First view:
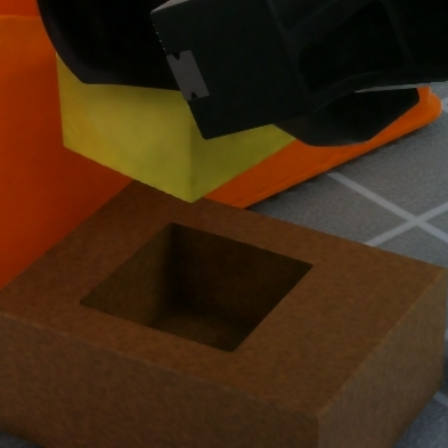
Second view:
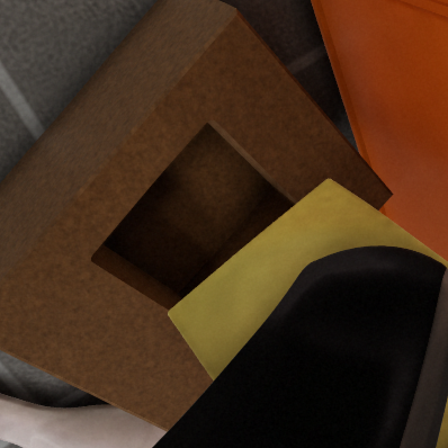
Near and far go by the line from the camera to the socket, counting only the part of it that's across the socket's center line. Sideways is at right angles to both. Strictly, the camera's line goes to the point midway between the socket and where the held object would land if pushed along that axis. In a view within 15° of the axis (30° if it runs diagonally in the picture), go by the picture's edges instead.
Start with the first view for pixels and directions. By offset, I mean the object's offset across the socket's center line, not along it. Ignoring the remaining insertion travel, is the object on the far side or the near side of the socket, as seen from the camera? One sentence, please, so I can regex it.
It is on the far side.
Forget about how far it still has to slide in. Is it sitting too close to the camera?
No
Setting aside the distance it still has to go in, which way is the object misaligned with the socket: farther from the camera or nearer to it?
Farther
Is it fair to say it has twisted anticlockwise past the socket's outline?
No
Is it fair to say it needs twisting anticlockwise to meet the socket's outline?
Yes
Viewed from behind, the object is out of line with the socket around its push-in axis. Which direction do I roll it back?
Counterclockwise
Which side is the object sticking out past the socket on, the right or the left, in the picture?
left
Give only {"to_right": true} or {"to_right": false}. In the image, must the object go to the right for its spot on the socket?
{"to_right": true}
